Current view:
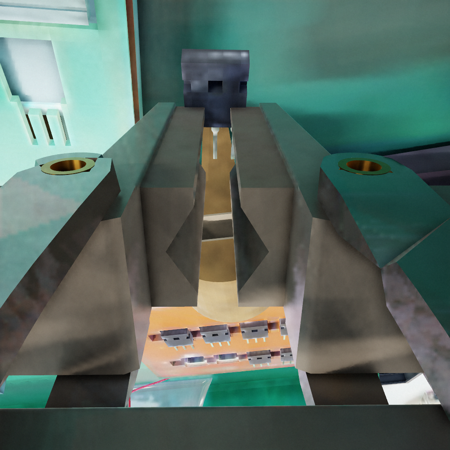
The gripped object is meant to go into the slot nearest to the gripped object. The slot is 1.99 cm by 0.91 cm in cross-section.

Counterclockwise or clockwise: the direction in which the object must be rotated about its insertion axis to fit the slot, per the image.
counterclockwise
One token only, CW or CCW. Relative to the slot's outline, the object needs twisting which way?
CCW
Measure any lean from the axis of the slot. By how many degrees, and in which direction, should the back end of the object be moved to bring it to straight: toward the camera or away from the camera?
4°, away from the camera
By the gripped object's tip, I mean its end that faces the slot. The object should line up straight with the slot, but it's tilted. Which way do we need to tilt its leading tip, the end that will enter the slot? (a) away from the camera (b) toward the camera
b
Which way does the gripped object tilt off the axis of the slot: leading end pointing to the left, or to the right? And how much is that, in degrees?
Left, 7°
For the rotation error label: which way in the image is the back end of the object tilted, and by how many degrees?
Right, 7°
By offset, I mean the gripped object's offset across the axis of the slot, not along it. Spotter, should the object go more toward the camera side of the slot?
Yes
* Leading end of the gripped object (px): x=215, y=158
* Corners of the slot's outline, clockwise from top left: x=192, y=217, x=251, y=211, x=254, y=234, x=192, y=241
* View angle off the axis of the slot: 34°
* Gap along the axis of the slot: 18.4 mm
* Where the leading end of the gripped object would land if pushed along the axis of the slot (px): x=221, y=194
